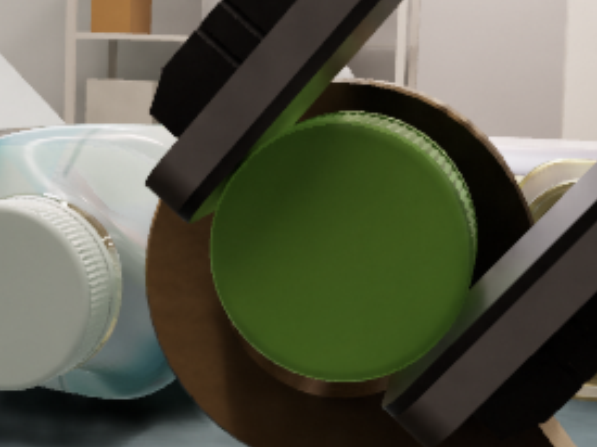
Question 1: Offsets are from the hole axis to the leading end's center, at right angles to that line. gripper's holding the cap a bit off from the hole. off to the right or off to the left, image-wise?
to the right
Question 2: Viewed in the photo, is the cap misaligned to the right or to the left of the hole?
Right
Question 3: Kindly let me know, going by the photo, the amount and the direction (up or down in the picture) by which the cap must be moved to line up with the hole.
Down, 6.6 mm
